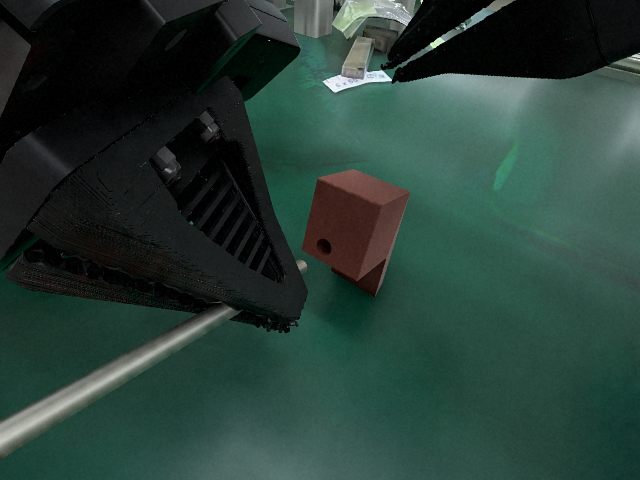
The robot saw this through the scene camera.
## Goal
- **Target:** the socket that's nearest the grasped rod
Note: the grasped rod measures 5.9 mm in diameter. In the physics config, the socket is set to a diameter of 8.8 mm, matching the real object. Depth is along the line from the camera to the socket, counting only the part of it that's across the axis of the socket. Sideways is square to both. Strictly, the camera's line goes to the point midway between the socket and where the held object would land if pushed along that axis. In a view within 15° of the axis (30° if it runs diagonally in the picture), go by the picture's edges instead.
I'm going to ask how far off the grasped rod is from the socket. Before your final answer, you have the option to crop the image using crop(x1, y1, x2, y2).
crop(280, 210, 380, 310)
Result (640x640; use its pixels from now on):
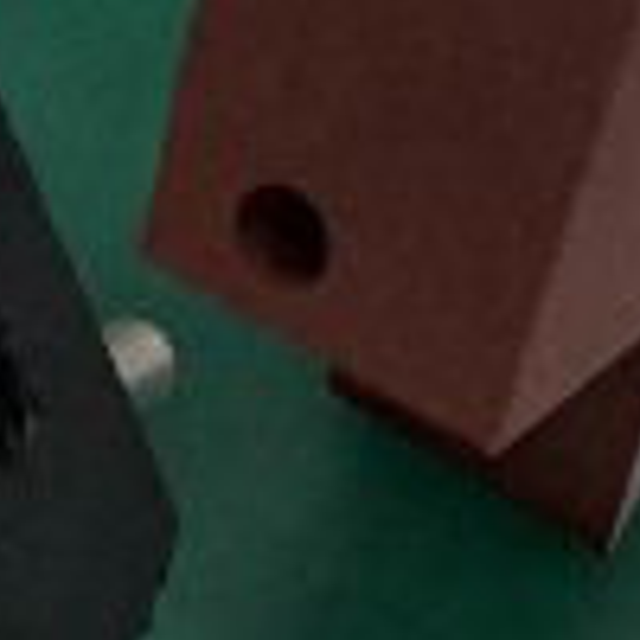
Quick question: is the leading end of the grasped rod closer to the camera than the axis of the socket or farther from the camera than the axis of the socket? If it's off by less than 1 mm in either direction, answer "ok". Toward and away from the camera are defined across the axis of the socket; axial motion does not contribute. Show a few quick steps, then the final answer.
Leading end at (140, 359), socket at (280, 238)
Gap along the axis ≈ 28.9 mm
Pushed straight in, it lands at (369, 229)
Its miss has a component of 82.3 px closer to the camera
Scale that way ≈ 10.51 px/mm
Offset = 82.3 / 10.51 = 7.8 mm
Answer: Closer
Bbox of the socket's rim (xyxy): [232, 183, 328, 292]
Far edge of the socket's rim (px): (241, 260)
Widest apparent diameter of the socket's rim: 115 px
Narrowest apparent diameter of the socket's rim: 90 px
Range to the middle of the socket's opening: 16.8 cm
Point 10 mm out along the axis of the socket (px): (206, 278)
